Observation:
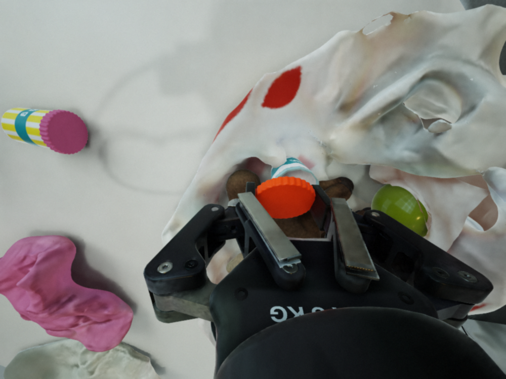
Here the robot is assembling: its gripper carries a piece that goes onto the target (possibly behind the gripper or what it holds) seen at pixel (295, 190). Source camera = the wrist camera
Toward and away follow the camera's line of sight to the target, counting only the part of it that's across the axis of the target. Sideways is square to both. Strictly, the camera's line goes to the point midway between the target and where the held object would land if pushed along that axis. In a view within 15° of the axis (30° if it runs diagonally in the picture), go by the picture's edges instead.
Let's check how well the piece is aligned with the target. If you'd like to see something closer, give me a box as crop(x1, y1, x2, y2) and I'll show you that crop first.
crop(200, 140, 340, 280)
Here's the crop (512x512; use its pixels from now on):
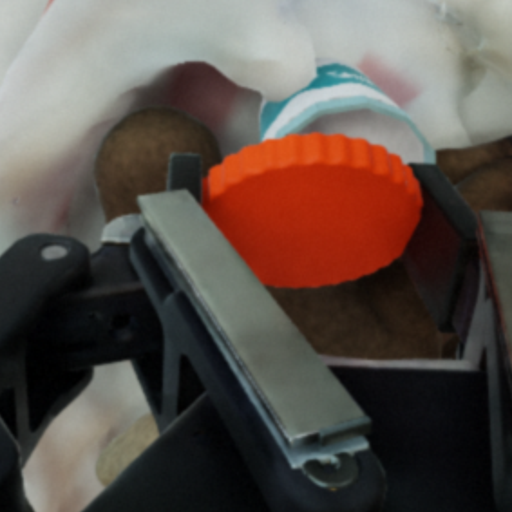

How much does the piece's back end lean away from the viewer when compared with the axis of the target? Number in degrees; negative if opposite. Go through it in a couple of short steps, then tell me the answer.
Leading end at (303, 205)
10 mm back along its center line: (307, 241)
If it were straight, that would be at (310, 226)
The difference has a component of 15.1 px away from the viewer
At about 3.85 px/mm, that's 15.1 / 3.85 = 3.9 mm
Its back end leans asin(3.9 / 10) = 23° that way, so its leading end points toward the viewer
Final answer: +23

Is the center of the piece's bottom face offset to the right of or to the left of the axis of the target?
Left

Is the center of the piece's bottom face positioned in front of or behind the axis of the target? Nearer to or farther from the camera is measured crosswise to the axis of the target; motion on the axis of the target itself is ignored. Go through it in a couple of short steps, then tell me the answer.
Leading end at (303, 205), target at (349, 185)
Gap along the axis ≈ 20.4 mm
Pushed straight on, it lands at (292, 167)
Its miss has a component of 36.6 px toward the viewer
Scale that way ≈ 3.4 px/mm
Offset = 36.6 / 3.4 = 10.8 mm
Final answer: In front

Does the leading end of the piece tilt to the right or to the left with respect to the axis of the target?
Right
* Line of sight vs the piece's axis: 55°
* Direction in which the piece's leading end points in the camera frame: [0.01, -0.79, 0.61]
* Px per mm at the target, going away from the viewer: 3.3
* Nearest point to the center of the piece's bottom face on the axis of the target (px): (366, 224)
